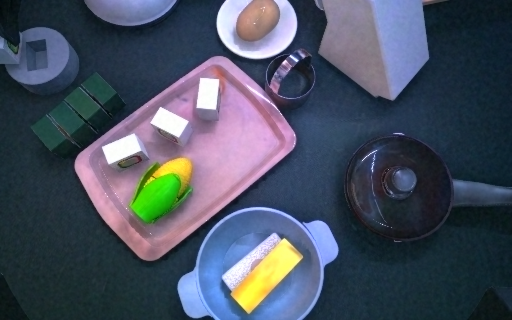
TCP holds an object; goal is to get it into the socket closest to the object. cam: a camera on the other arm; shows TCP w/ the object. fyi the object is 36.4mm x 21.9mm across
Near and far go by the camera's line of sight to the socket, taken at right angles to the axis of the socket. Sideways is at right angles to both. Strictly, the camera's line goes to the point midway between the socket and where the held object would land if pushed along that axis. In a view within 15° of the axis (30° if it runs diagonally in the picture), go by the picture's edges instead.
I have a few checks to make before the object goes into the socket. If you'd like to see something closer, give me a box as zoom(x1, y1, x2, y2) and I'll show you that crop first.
zoom(0, 0, 100, 100)
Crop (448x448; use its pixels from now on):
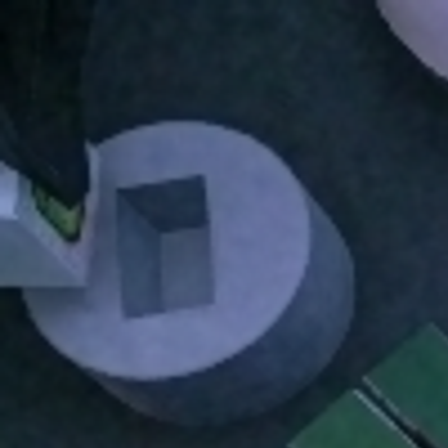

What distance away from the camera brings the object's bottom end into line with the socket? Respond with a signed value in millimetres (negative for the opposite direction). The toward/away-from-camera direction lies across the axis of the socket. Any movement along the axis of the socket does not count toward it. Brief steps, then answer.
Bottom at (50, 221), socket at (164, 246)
Gap along the axis ≈ 7.3 mm
Pushed straight in, it lands at (67, 236)
Its miss has a component of 70.2 px away from the camera
Scale that way ≈ 3.47 px/mm
Offset = 70.2 / 3.47 = 20.2 mm
Answer: -20.2

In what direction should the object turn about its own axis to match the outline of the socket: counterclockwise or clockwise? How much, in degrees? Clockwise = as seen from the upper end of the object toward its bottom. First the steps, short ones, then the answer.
Across its bottom, its midline runs from (5, 220) to (95, 221)
Matched to the socket, that would run from (5, 226) to (95, 215)
So it's rolled about 9° clockwise
Answer: counterclockwise, 9°

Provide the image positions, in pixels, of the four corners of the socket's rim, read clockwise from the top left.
(113, 189), (205, 174), (215, 304), (122, 320)

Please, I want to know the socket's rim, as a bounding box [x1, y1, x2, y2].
[113, 174, 215, 320]

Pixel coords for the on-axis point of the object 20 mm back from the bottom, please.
(9, 180)

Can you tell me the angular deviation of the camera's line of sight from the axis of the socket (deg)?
39°

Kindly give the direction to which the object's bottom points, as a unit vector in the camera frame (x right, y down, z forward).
[-0.11, 0.22, 0.97]

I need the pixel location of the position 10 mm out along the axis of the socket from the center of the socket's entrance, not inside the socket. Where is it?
(143, 226)

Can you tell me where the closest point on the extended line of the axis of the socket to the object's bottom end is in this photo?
(149, 231)

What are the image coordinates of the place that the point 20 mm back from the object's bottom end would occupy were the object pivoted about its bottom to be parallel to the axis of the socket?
(2, 177)
